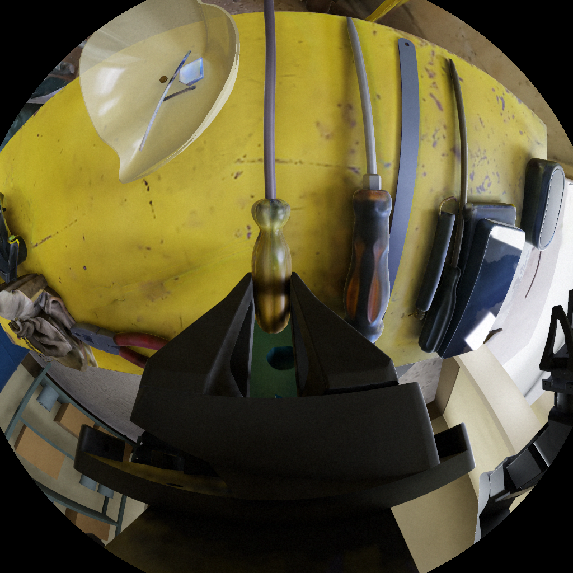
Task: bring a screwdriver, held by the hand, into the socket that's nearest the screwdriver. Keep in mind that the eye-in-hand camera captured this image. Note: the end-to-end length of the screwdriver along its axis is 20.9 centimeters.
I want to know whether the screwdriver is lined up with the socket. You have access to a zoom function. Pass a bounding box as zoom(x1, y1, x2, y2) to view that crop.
zoom(150, 180, 360, 390)
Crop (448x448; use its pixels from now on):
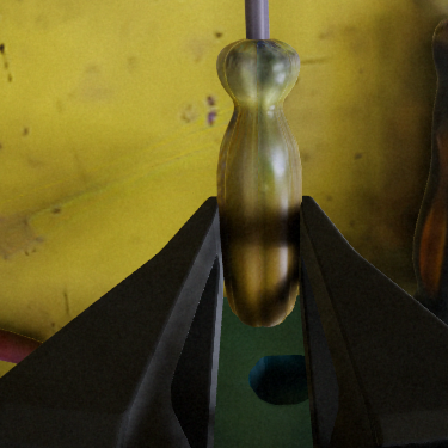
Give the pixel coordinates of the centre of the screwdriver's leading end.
(263, 316)
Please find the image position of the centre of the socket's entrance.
(284, 377)
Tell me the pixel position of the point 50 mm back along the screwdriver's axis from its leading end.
(255, 135)
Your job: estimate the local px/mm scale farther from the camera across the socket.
2.3
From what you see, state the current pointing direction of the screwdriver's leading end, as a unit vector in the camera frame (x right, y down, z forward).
[0.01, 0.90, 0.44]
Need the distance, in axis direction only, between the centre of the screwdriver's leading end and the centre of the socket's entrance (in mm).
29.0 mm
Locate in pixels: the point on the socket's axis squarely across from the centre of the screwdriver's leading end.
(282, 308)
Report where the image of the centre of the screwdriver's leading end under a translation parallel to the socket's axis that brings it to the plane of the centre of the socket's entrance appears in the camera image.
(267, 385)
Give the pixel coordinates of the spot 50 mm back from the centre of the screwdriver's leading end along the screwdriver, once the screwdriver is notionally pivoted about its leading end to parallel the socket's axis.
(253, 140)
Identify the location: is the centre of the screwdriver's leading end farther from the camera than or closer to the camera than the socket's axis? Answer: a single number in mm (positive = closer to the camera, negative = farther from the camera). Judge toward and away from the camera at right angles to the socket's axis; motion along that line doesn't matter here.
3.1
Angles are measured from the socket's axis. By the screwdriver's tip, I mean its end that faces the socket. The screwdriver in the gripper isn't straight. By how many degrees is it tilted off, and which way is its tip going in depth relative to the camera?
4°, tip toward the camera
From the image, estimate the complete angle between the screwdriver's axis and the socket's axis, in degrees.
4 degrees
